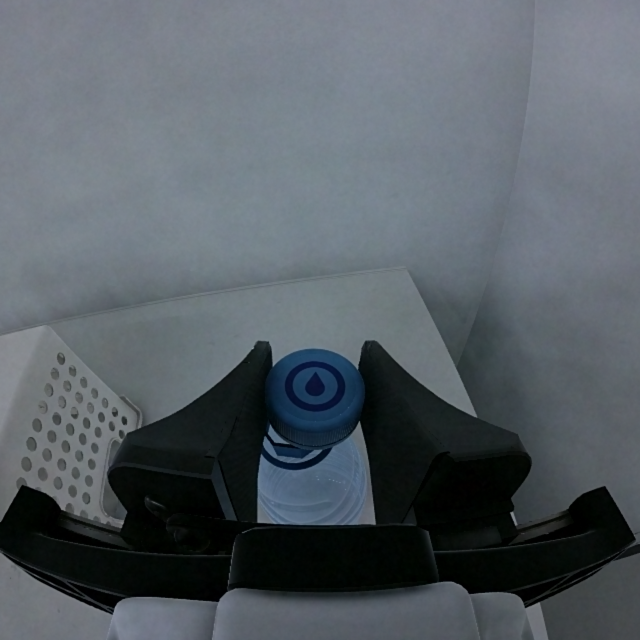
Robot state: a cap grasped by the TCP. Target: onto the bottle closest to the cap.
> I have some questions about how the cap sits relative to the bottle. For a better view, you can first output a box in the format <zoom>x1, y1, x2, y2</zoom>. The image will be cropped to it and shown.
<zoom>230, 320, 440, 530</zoom>
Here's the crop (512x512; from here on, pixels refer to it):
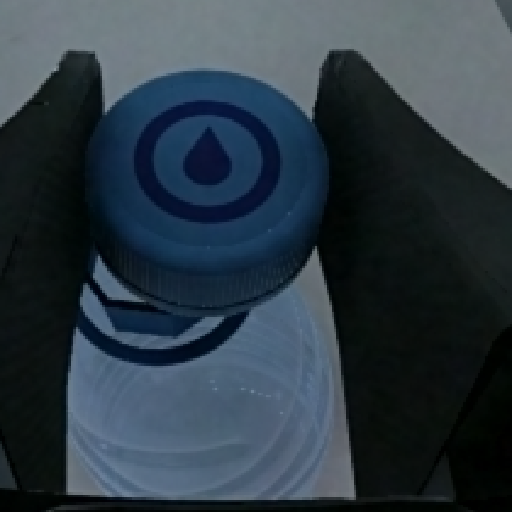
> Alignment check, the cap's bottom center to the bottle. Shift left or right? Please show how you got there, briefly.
Bottom at (204,212), bottle at (149,239)
Gap along the axis ≈ 13.5 mm
Pushed straight on, it lands at (211,256)
Its miss has a component of 57.1 px right
Scale that way ≈ 6.61 px/mm
Offset = 57.1 / 6.61 = 8.6 mm
=> Left
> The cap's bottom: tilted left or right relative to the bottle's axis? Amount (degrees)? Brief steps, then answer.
Bottom at (204,212)
10 mm back along its center line: (206,173)
If it were straight, that would be at (197,173)
The difference has a component of 8.5 px right
At about 7.93 px/mm, that's 8.5 / 7.93 = 1.1 mm
Its top leans asin(1.1 / 10) = 6° that way, so its bottom points left
=> Left, 6°
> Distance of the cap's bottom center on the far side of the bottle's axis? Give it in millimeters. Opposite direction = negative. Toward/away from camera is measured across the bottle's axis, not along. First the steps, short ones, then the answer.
Bottom at (204,212), bottle at (149,239)
Gap along the axis ≈ 13.5 mm
Pushed straight on, it lands at (211,256)
Its miss has a component of 29.7 px closer to the camera
Scale that way ≈ 5.76 px/mm
Offset = 29.7 / 5.76 = 5.2 mm
=> -5.2
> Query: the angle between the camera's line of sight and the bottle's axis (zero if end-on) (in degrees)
29°
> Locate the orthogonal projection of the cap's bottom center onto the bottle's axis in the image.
(136,194)
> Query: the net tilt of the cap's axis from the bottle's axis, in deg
6°
